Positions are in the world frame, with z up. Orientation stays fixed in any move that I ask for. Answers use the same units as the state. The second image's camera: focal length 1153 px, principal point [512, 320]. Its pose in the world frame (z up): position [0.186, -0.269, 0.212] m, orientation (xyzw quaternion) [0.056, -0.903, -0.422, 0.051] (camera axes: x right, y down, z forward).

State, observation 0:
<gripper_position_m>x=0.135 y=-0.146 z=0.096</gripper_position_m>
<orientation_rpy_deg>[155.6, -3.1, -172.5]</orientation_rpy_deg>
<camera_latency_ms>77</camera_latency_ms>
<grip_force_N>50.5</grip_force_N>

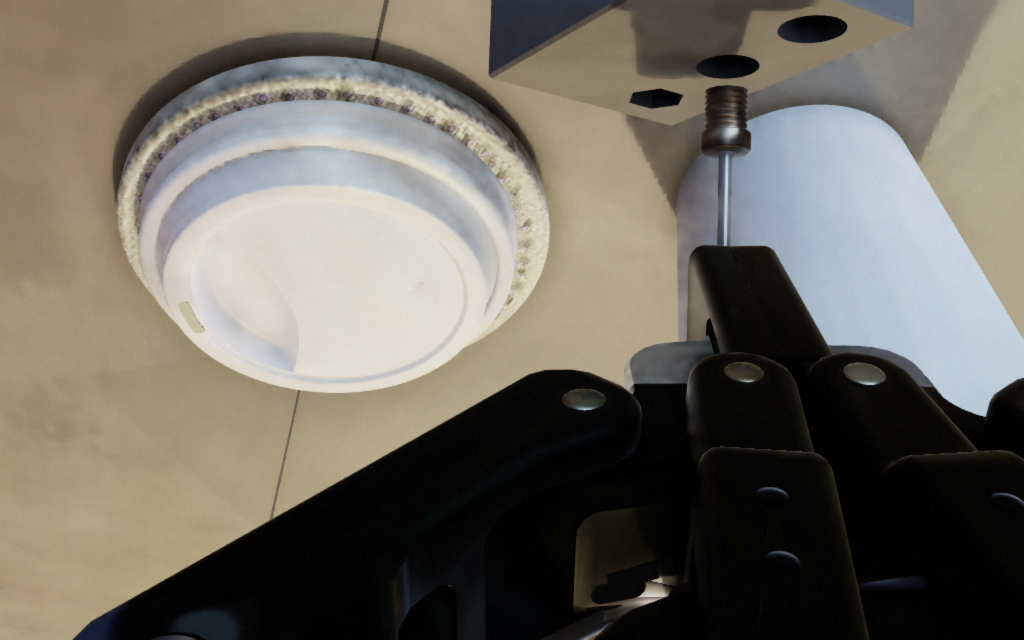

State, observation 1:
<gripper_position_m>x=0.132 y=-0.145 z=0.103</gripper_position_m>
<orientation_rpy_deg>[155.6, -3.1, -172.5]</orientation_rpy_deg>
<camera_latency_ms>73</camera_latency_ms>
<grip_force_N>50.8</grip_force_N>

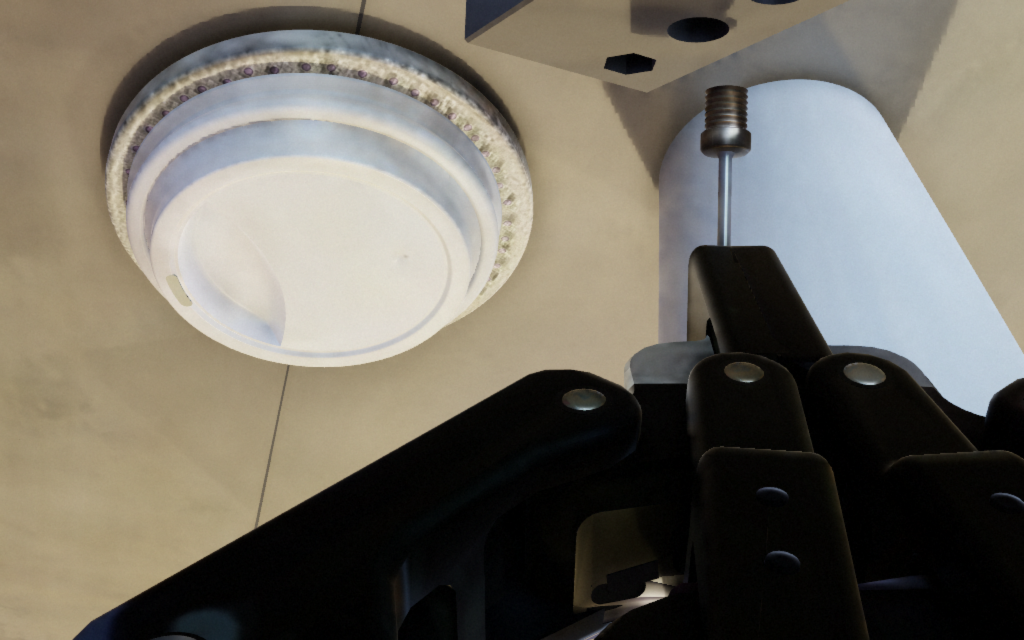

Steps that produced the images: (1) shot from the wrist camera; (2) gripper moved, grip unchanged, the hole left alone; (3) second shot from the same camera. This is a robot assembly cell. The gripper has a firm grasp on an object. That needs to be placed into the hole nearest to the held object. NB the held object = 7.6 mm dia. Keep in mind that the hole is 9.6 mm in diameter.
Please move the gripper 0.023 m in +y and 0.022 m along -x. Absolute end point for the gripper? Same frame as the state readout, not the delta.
x=0.110 y=-0.122 z=0.103
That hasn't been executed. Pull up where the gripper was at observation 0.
x=0.135 y=-0.146 z=0.096
